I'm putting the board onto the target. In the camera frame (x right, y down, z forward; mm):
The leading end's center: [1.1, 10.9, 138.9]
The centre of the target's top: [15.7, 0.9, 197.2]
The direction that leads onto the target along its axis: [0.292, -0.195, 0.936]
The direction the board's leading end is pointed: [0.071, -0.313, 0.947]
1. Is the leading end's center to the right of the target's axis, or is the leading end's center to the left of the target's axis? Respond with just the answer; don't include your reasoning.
Right

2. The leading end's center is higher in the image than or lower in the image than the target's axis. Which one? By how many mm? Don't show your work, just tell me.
Higher, 2.1 mm

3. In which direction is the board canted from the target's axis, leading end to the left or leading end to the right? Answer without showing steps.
Left

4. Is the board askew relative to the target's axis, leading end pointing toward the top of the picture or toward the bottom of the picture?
Up
